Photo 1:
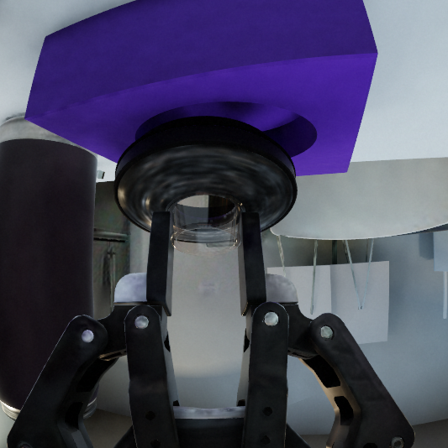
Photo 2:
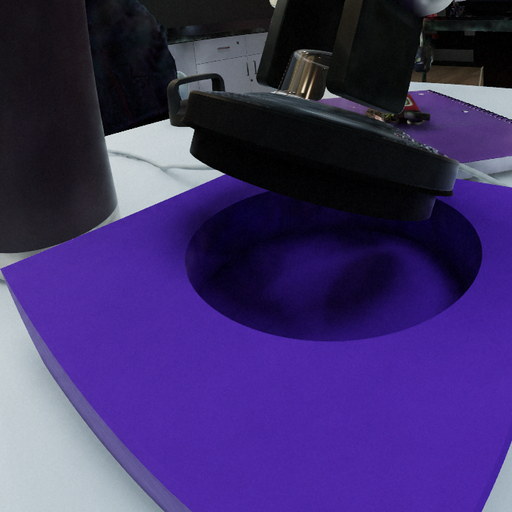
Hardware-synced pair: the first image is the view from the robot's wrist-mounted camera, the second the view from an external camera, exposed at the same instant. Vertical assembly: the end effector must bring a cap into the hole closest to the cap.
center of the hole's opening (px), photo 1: [226, 143]
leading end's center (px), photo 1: [205, 174]
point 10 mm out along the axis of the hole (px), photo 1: [226, 164]
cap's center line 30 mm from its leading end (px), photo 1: [205, 235]
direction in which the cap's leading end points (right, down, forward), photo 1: [-0.06, -0.83, 0.56]
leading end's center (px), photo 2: [311, 178]
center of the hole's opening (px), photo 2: [333, 236]
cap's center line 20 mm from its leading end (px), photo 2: [329, 109]
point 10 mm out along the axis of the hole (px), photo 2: [332, 204]
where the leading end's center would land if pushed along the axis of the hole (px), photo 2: [313, 224]
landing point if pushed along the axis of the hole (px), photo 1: [205, 143]
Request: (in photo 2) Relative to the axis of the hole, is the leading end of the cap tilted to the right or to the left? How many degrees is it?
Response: left, 18°
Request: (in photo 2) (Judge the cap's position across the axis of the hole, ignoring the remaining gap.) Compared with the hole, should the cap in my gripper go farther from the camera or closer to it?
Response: It should go closer to the camera.
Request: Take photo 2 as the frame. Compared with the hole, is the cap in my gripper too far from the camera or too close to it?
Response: It's too far from the camera.
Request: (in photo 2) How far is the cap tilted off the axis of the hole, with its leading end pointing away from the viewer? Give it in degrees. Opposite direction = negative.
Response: -14
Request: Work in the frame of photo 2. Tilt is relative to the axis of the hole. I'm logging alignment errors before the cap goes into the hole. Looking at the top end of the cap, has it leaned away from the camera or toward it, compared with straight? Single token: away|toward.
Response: away
